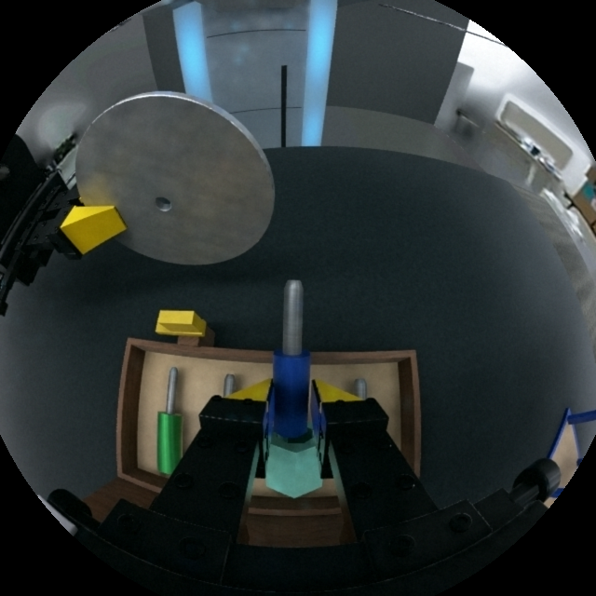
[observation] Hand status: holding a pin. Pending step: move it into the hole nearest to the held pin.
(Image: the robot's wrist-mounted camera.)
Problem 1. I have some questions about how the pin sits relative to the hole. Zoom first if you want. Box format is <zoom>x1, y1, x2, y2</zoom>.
<zoom>170, 300, 360, 490</zoom>
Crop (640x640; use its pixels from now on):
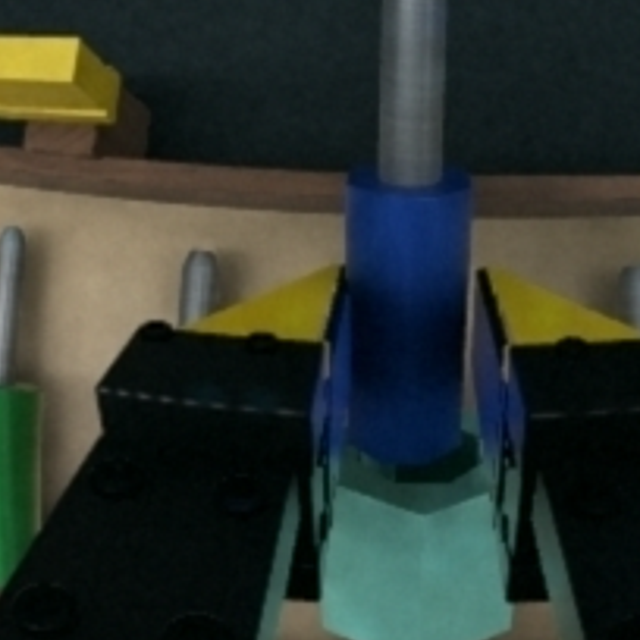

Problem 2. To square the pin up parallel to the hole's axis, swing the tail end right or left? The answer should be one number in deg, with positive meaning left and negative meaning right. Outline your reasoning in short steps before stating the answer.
Leading end at x=403, y=433
50 mm back along its center line: x=410, y=144
If it were straight, that would be at x=410, y=140
The difference has a component of 0.4 px right
At about 6.88 px/mm, that's 0.4 / 6.88 = 0.1 mm
Its tail end leans asin(0.1 / 50) = 0° that way
Final answer: 0

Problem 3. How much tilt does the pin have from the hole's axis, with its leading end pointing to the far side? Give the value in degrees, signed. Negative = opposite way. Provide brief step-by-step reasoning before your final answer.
If it were straight, the pin would be seen about 58° from end-on
It's seen about 55° from end-on
Its tail end leans 58 - 55 = 3° to the near side, so its leading end points to the far side
Final answer: 3
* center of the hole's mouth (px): x=420, y=450
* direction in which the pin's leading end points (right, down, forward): [-0.03, 1.00, 0.04]
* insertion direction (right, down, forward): [-0.03, 1.00, -0.02]
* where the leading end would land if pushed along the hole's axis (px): x=403, y=447
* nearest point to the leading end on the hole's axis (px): x=420, y=435
